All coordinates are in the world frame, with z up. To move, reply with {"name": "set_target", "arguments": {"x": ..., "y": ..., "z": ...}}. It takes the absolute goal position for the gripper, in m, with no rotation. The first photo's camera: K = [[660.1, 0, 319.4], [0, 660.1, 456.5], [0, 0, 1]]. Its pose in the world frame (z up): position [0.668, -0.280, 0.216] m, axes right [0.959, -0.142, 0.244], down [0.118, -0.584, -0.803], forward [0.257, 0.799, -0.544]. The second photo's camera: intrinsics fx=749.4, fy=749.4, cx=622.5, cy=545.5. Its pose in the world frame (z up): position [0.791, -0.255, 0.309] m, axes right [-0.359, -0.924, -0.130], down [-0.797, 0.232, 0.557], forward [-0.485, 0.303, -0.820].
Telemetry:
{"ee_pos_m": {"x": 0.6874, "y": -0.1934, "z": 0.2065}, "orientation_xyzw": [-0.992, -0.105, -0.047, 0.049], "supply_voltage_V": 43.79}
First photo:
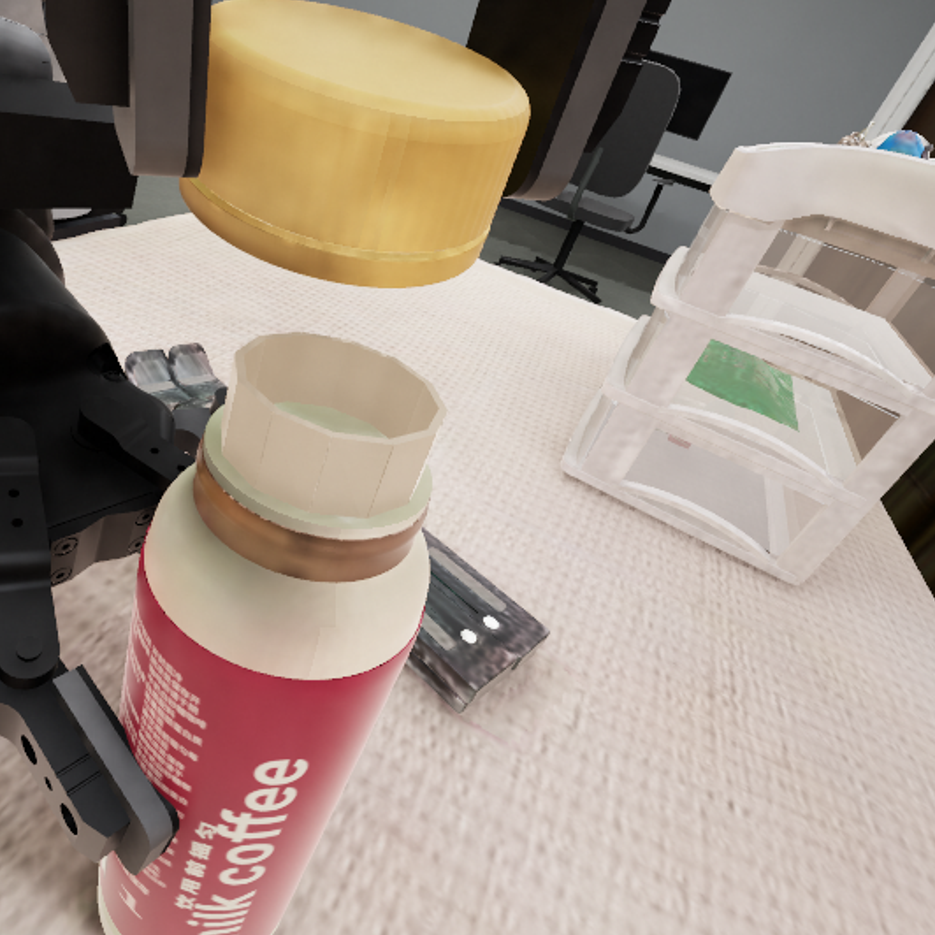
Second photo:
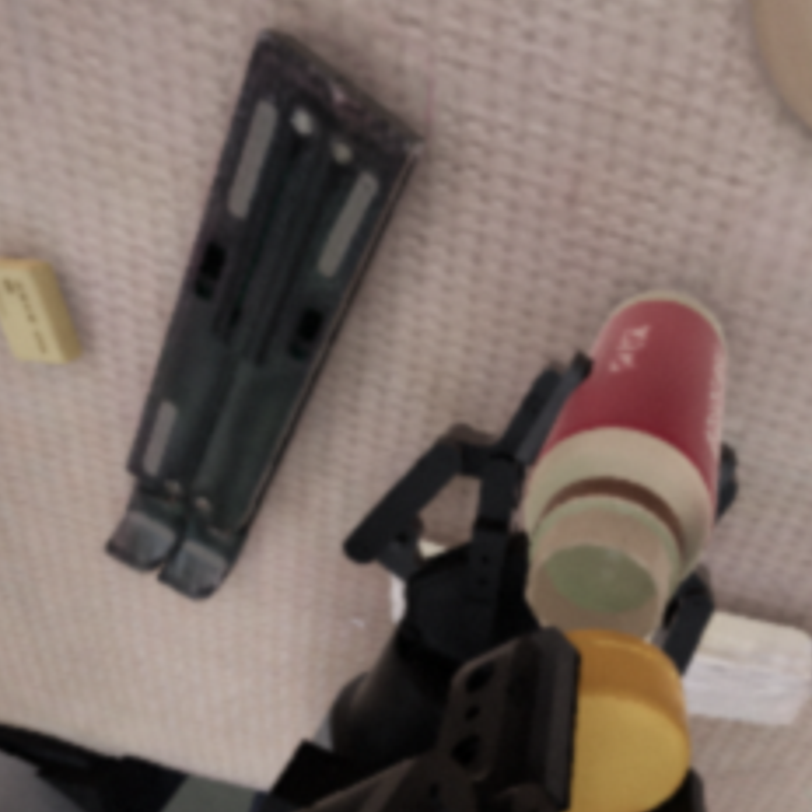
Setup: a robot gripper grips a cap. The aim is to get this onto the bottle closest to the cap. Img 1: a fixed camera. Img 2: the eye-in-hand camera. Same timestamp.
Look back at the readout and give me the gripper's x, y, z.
{"x": 0.6874, "y": -0.1934, "z": 0.2065}
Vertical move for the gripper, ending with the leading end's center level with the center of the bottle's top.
{"name": "set_target", "arguments": {"x": 0.6874, "y": -0.1934, "z": 0.1812}}
